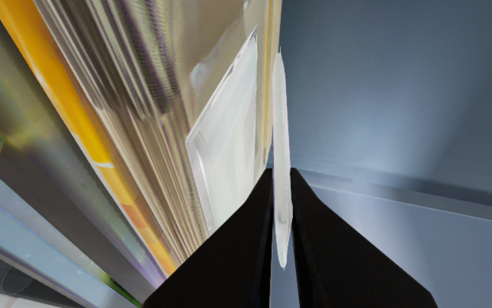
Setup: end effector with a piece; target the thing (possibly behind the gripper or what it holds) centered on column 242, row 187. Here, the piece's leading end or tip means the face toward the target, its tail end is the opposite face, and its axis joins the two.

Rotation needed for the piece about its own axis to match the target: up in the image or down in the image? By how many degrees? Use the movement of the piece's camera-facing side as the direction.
12° up
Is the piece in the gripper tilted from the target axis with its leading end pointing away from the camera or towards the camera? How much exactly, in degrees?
0°
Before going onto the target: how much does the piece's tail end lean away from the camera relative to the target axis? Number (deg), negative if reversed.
0
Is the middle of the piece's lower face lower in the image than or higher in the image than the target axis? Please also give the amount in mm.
1 mm lower
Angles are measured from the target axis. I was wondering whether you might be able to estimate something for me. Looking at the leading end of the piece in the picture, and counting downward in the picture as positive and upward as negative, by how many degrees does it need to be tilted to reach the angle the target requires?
-13°
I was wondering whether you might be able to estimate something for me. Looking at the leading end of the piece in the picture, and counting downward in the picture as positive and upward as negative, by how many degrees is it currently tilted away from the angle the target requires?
+13°
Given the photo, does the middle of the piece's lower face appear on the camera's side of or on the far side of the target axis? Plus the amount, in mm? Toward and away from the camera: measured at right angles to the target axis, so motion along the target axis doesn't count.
Can't tell exactly from this view: somewhere between 15 mm to the far side and 34 mm to the far side. I'd look again from closer, or from another side.
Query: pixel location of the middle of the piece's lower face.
(275, 195)
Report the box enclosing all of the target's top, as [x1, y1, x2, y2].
[204, 40, 259, 286]
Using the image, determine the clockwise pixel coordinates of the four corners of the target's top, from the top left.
(259, 40), (254, 201), (230, 286), (204, 146)
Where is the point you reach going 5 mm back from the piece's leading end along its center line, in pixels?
(281, 195)
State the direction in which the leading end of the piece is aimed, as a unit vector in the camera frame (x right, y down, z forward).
[-1.00, 0.03, 0.00]
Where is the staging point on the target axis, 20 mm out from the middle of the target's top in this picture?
(268, 193)
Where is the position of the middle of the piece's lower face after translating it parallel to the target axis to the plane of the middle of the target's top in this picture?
(245, 189)
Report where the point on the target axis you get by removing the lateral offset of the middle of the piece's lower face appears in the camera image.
(275, 194)
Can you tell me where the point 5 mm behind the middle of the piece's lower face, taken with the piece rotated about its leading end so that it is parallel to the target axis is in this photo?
(281, 196)
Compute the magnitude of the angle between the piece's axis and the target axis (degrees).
13
